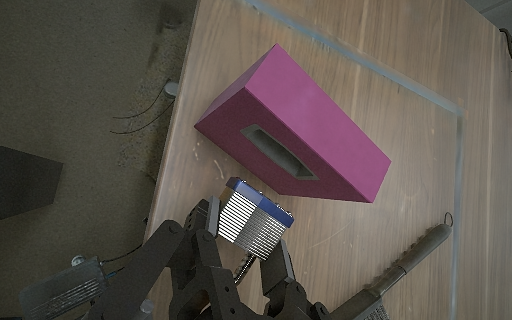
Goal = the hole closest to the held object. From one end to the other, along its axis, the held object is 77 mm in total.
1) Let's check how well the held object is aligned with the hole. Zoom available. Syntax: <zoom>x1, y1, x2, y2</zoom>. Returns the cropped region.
<zoom>180, 70, 370, 260</zoom>
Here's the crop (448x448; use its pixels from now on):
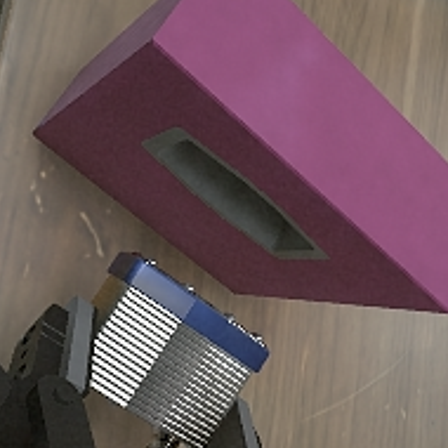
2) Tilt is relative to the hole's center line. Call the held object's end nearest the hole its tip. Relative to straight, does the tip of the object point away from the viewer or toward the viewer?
toward
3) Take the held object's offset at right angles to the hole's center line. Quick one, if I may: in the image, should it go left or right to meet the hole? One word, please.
left
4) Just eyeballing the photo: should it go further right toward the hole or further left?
It should go further left.
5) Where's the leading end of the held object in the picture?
(200, 294)
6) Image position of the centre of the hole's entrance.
(234, 200)
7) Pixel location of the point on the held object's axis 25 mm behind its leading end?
(153, 364)
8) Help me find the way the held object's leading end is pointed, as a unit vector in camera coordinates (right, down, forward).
[0.55, -0.82, 0.16]
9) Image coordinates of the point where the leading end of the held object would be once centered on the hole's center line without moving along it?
(183, 283)
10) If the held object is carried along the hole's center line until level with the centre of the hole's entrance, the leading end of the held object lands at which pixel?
(250, 210)
